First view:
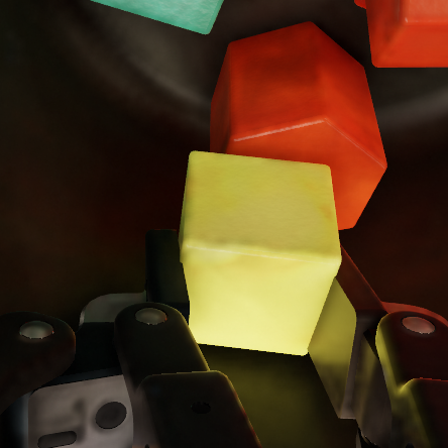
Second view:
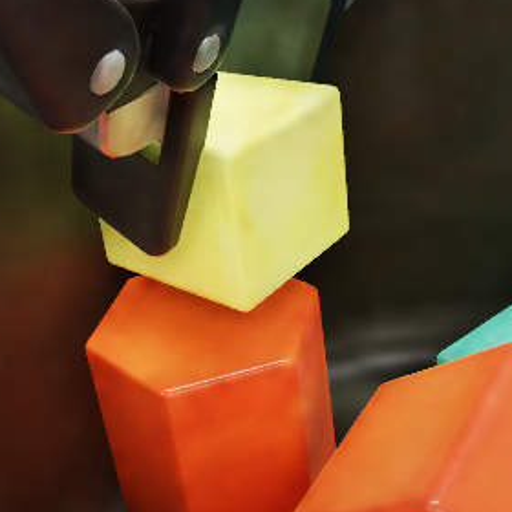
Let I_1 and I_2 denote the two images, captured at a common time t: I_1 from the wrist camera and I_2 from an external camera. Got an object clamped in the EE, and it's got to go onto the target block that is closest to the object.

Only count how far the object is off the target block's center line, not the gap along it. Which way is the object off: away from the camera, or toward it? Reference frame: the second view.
away
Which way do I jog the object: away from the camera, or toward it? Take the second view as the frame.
toward
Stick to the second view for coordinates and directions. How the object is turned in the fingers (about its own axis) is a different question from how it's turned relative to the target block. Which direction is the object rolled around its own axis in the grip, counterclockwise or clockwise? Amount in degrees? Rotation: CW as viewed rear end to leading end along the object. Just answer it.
0°
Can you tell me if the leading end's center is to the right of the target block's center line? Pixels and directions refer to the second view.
Yes
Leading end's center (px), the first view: (248, 208)
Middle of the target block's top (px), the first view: (295, 186)
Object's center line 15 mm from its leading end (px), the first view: (248, 256)
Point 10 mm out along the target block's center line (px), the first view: (298, 216)
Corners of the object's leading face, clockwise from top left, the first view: (189, 147), (330, 162), (299, 261), (176, 247)
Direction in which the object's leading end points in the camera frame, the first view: [0.11, -0.69, 0.72]
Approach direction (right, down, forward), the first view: [0.09, -0.69, 0.71]
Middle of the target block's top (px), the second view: (202, 314)
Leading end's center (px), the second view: (227, 248)
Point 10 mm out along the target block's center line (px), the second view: (193, 265)
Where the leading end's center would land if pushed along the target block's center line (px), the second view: (232, 280)
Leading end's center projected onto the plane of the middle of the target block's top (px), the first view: (247, 187)
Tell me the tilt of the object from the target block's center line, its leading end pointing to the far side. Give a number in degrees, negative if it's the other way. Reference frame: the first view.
1
